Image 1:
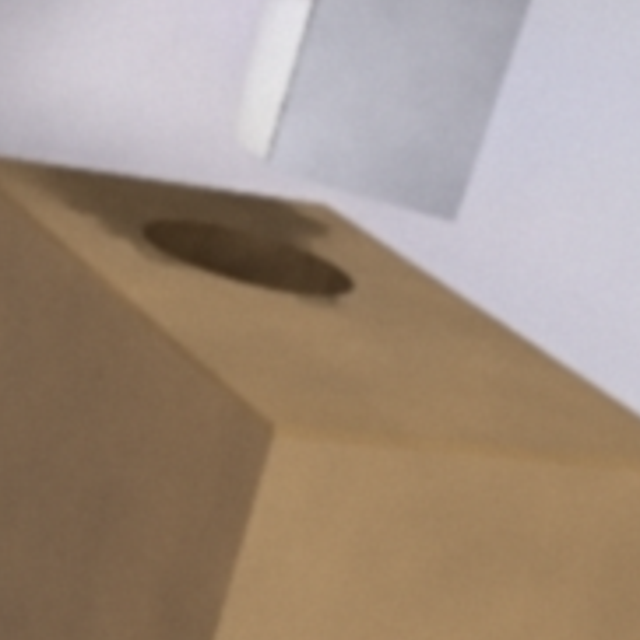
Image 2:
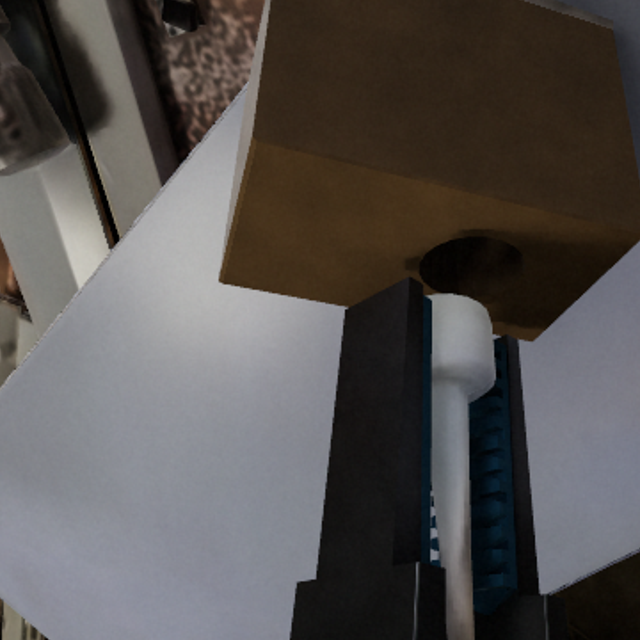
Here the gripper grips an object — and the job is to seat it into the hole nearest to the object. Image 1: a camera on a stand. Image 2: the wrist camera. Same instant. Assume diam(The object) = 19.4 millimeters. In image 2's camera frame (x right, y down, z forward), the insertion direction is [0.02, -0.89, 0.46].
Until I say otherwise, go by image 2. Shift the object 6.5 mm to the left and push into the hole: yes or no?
No. That move goes the wrong way. Swing the object's tail end 2.5° to the left and 2.3° further from the camera, pivoting on its leading end. Move the object 6.5 mm to the right. Then slide it straight in.
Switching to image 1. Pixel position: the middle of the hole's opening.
[248, 257]
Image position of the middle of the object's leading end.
[337, 156]
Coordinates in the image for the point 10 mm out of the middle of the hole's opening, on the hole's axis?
[276, 154]
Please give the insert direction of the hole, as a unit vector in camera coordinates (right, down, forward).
[-0.24, 0.87, 0.43]
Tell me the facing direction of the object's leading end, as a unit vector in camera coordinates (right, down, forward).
[-0.18, 0.88, 0.44]
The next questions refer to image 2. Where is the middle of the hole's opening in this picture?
[471, 268]
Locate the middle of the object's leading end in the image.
[439, 322]
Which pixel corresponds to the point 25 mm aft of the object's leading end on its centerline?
[447, 441]
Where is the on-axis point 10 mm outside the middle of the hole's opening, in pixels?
[473, 312]
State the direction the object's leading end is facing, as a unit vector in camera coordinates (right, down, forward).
[-0.02, -0.87, 0.50]
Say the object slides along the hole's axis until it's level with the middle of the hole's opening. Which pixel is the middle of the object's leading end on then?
[439, 271]
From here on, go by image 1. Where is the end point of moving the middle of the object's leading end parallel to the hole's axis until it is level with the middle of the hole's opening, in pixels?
[301, 280]
